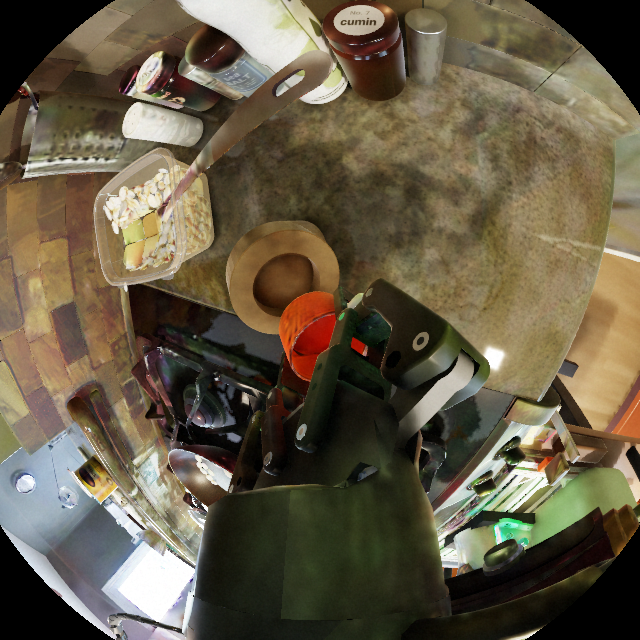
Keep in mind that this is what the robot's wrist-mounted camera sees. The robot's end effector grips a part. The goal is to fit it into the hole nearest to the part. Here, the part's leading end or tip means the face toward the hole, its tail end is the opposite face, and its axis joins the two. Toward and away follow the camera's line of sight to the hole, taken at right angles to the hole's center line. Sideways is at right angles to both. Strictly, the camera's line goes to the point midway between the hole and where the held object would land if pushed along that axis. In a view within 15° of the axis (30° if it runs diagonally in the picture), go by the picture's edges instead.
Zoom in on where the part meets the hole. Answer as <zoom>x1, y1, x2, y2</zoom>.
<zoom>180, 220, 370, 410</zoom>
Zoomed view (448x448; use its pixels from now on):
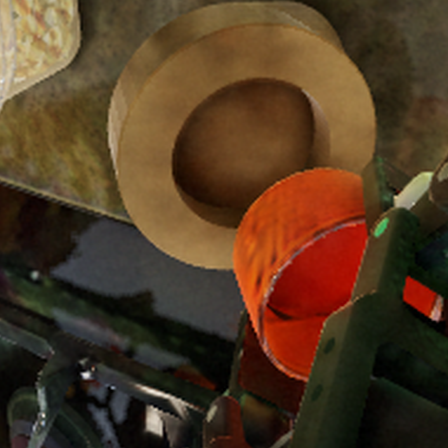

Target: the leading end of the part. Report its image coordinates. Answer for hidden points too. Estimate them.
[312, 242]

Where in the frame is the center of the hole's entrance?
[253, 157]

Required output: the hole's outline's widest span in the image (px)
166 px

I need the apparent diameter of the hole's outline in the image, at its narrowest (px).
142 px

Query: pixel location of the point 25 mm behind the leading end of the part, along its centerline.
[343, 287]

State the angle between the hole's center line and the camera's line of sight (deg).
31°

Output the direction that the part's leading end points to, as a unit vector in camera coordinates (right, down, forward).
[-0.36, -0.48, 0.80]

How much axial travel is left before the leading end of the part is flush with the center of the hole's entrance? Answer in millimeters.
25 mm

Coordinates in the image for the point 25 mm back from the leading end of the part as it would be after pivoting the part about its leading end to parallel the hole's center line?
[346, 291]

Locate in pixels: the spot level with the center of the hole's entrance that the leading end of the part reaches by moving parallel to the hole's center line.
[285, 203]

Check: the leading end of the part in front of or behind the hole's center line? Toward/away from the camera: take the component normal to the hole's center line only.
behind

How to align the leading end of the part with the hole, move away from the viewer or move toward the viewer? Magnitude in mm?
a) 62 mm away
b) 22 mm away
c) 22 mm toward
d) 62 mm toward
c

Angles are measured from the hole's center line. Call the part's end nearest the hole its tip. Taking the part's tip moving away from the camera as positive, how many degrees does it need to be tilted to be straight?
-4°

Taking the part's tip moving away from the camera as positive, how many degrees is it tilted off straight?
4°

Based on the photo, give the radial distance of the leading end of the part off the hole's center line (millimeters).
22 mm
